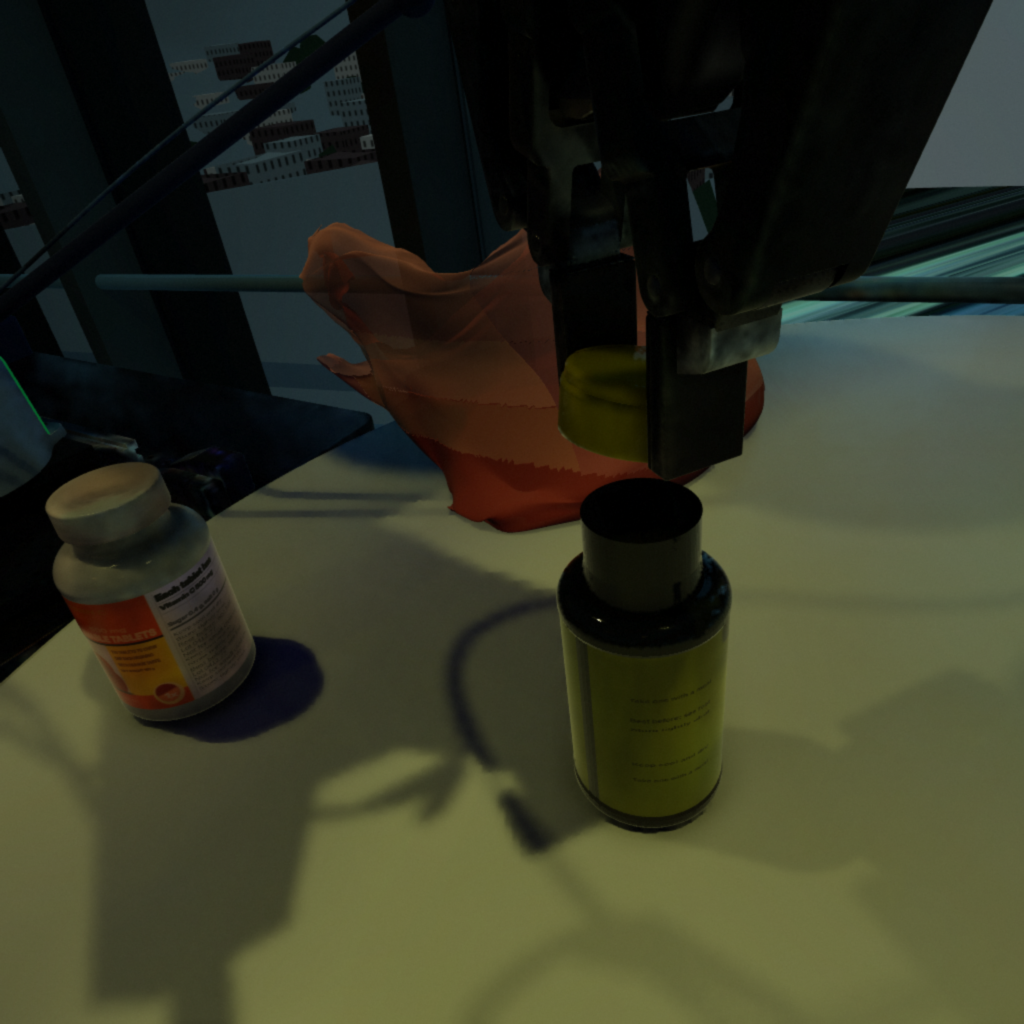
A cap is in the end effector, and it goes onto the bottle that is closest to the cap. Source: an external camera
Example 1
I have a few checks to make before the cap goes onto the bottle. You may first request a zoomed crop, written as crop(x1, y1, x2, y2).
crop(490, 270, 810, 590)
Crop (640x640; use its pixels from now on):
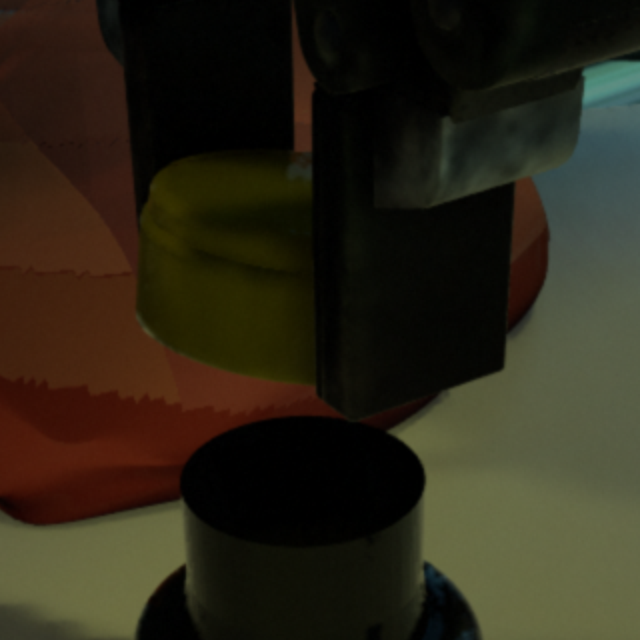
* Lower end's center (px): (292, 322)
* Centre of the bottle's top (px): (300, 477)
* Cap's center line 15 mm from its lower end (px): (309, 206)
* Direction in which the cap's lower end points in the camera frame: [-0.06, 0.88, 0.46]
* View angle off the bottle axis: 57.1°
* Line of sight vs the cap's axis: 69.5°
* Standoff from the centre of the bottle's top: 23.2 mm
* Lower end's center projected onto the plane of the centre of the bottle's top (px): (296, 477)
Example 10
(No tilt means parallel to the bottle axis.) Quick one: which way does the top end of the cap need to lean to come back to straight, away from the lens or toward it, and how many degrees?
Toward the lens, 6.3°
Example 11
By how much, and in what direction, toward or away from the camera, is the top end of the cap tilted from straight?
6.3° away from the camera
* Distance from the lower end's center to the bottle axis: 0.6 mm
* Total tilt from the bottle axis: 11.1°
